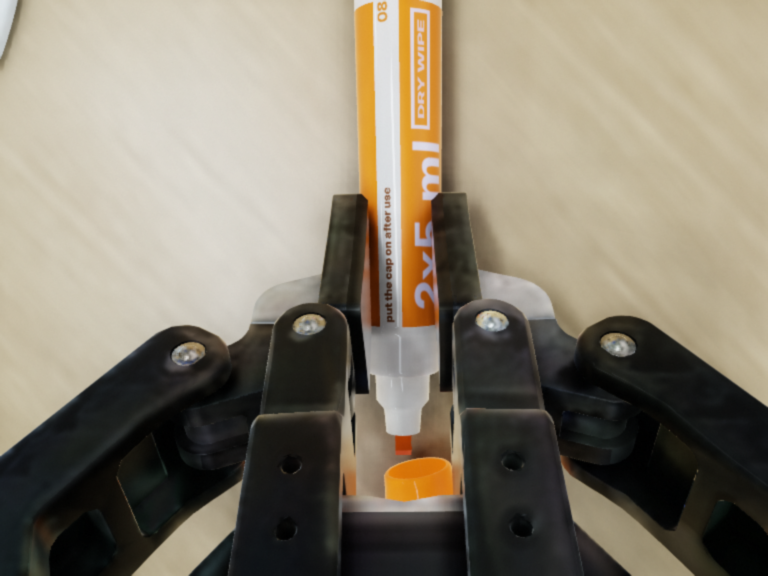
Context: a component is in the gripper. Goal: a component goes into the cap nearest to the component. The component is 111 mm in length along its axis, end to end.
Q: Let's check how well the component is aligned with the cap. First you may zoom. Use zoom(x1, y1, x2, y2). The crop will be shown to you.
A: zoom(320, 320, 550, 550)
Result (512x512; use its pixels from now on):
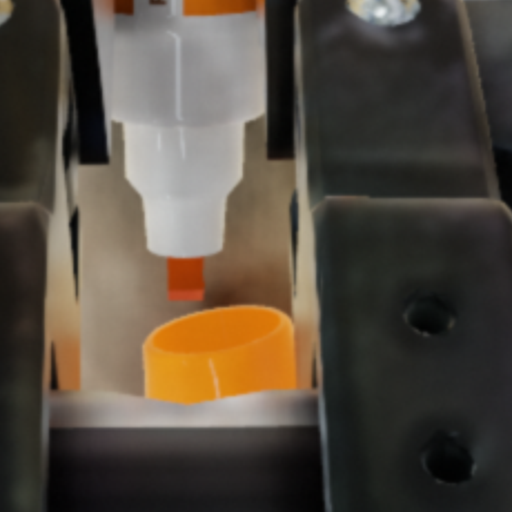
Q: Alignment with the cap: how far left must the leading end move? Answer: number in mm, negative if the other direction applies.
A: -3
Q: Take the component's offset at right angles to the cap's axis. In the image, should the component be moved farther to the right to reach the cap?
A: Yes
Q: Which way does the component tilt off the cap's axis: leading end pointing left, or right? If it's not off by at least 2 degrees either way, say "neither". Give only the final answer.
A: Left
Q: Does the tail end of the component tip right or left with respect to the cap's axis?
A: Right
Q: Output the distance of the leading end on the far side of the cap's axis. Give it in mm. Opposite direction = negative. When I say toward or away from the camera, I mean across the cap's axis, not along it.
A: -3
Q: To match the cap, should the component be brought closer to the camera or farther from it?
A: Farther
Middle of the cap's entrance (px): (216, 330)
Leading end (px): (185, 305)
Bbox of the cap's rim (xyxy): [154, 308, 280, 353]
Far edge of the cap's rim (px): (212, 311)
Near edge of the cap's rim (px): (220, 350)
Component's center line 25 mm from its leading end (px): (182, 50)
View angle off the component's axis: 72.7 degrees
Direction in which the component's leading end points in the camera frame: [0.01, 1.00, 0.07]
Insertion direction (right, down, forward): [0.17, 0.98, 0.06]
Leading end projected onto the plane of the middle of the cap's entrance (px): (192, 344)
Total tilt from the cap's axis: 9.3 degrees
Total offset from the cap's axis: 4 mm
